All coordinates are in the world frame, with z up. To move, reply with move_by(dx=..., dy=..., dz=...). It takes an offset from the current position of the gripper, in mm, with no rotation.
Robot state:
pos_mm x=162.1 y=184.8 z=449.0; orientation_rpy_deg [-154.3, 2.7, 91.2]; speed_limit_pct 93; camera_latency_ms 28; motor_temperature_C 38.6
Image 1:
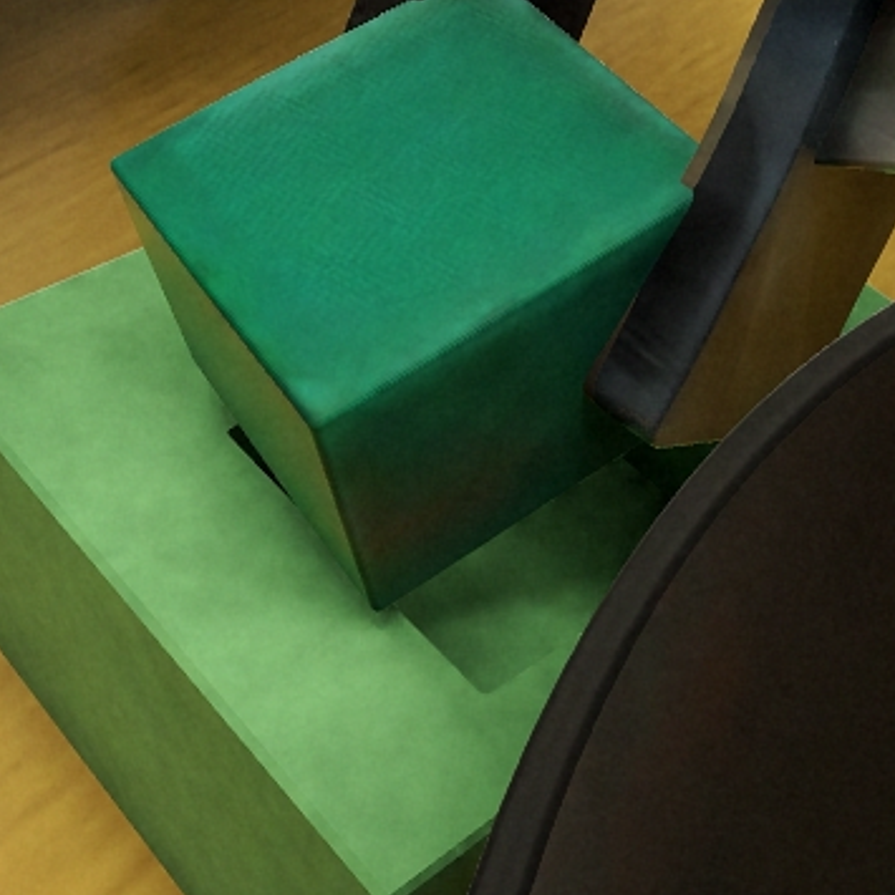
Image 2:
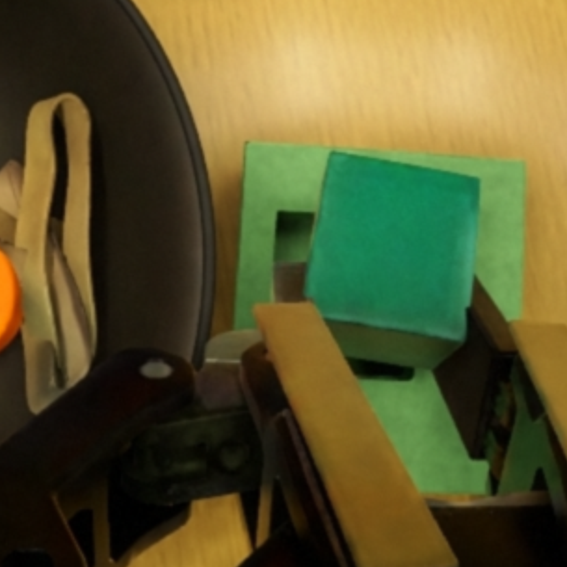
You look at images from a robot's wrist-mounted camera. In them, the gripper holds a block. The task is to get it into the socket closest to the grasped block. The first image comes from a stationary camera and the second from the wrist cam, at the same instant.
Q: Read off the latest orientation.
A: [-154.3, 2.7, 91.2]
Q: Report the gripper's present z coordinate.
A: 449.0 mm
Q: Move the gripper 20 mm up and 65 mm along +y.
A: move_by(dx=0.0, dy=65.0, dz=20.0)
